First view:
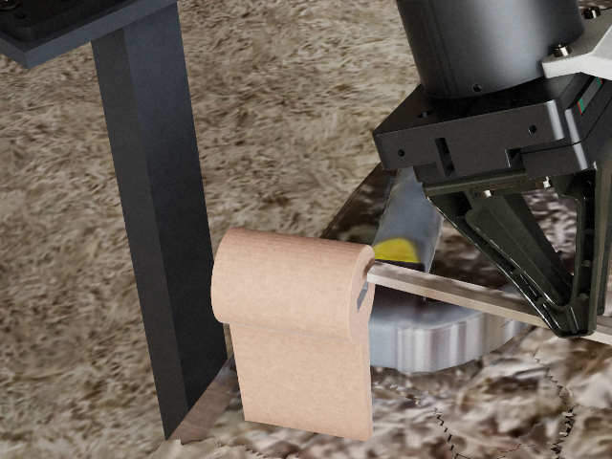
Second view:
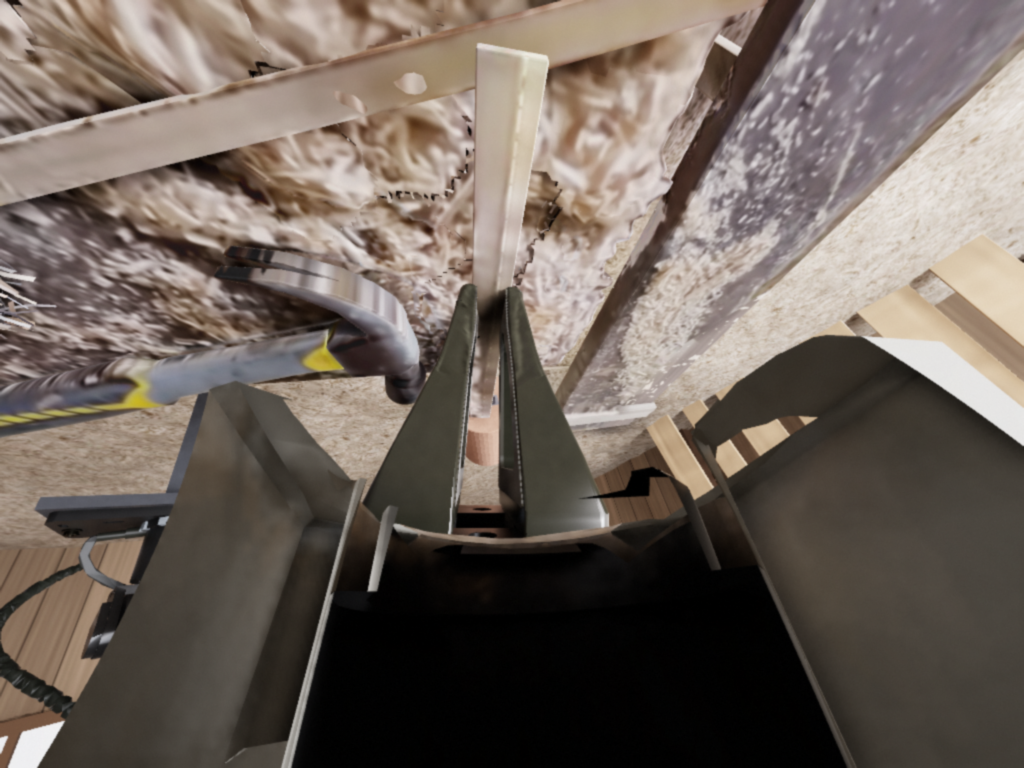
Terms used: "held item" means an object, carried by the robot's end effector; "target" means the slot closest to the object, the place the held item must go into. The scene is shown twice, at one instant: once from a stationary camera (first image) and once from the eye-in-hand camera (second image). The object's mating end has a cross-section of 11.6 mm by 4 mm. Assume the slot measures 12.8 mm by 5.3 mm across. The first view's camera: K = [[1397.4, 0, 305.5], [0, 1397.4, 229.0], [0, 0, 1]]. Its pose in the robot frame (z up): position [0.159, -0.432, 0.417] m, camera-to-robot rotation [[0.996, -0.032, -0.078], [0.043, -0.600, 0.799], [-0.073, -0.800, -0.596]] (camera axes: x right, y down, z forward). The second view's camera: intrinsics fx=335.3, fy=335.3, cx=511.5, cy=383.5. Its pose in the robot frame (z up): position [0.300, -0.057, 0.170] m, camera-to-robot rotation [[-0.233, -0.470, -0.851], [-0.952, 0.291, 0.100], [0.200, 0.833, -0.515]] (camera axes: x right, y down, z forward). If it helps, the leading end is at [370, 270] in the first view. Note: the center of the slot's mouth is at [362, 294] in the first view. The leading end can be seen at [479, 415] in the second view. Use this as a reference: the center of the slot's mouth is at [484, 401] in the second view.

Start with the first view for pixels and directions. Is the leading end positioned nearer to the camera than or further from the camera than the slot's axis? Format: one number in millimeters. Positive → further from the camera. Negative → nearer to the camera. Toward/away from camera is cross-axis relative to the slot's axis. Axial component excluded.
-3.0
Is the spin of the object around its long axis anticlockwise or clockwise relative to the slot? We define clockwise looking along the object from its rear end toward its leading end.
Clockwise
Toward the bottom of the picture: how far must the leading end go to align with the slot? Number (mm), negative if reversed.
+9.2
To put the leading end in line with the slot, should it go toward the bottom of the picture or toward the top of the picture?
Down
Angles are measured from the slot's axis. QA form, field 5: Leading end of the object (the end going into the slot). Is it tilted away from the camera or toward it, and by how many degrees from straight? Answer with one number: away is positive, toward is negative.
3.1°
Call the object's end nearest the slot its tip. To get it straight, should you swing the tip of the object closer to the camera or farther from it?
closer
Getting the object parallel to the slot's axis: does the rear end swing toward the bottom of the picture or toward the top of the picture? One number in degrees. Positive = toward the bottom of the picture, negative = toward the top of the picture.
-5.8
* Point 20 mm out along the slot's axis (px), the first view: [413, 301]
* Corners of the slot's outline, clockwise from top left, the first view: [367, 278], [367, 289], [358, 310], [357, 299]
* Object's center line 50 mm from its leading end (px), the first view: [496, 302]
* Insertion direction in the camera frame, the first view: [-0.95, -0.13, 0.29]
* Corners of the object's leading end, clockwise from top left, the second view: [470, 411], [489, 412], [489, 418], [469, 417]
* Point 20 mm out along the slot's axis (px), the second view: [482, 382]
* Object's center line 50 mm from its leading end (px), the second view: [485, 355]
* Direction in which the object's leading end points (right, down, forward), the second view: [-0.12, 0.58, 0.81]
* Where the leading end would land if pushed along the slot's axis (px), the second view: [480, 416]
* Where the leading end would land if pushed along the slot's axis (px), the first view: [364, 269]
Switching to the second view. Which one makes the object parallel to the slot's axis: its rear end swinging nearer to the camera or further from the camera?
Nearer
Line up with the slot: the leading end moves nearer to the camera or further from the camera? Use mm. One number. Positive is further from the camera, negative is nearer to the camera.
+9.1
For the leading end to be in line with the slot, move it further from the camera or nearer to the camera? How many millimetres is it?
Further, 9.1 mm
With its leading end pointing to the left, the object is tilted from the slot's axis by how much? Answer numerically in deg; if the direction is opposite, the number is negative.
+5.9
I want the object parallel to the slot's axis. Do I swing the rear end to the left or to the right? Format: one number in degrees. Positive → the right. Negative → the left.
-5.9
